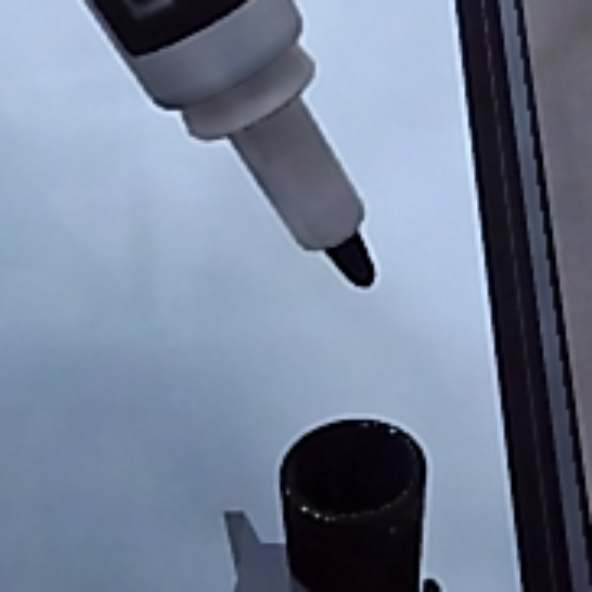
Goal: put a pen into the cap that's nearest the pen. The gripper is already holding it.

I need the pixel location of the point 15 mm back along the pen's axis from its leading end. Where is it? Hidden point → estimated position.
[295, 166]
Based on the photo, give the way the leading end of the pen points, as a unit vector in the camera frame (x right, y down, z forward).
[0.40, 0.80, 0.45]
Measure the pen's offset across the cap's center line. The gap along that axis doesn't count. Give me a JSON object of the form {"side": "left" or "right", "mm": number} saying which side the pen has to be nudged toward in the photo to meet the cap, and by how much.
{"side": "left", "mm": 2}
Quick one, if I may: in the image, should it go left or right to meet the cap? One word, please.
left
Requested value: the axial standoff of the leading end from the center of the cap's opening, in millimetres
15
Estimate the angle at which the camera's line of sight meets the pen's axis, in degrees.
60
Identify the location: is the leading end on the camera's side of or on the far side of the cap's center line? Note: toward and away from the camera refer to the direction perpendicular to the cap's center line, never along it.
Far side
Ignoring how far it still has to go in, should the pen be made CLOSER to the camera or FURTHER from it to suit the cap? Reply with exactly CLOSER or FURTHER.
CLOSER
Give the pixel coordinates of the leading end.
[368, 285]
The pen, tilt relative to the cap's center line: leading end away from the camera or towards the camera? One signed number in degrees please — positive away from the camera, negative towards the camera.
1
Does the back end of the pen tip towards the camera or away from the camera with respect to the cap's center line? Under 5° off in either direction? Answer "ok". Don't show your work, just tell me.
ok
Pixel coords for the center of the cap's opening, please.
[353, 466]
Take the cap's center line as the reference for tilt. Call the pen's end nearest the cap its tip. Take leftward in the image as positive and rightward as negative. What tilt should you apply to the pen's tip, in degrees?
27°
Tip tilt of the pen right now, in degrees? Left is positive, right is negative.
-27°
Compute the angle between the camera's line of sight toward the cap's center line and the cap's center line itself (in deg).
47
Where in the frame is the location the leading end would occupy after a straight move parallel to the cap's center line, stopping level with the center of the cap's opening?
[368, 401]
